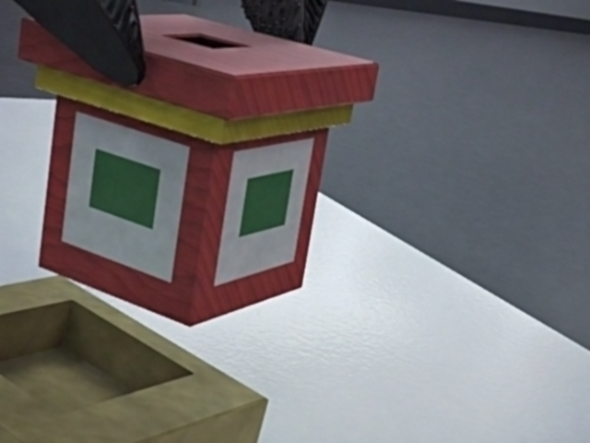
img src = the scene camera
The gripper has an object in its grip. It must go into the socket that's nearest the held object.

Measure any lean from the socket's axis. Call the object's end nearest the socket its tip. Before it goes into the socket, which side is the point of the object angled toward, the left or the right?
It's angled toward the right.

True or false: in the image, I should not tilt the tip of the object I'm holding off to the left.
False

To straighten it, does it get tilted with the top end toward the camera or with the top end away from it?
Top toward

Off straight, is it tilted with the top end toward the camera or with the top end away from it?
Top away

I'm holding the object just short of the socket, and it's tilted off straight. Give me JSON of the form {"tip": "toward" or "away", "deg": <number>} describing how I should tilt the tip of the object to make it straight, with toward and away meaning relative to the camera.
{"tip": "away", "deg": 3}

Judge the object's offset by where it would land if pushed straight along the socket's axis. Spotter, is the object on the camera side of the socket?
Yes

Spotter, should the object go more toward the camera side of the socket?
No

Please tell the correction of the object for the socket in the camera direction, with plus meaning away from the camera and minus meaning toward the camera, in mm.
+14.7 mm

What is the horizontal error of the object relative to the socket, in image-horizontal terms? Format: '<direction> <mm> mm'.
right 25.5 mm

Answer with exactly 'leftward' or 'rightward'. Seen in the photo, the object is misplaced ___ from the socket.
rightward

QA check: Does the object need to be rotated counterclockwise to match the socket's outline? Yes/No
No

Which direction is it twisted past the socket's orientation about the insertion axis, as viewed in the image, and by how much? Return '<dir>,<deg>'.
counterclockwise,4

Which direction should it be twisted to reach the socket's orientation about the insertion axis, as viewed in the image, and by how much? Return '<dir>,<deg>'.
clockwise,4
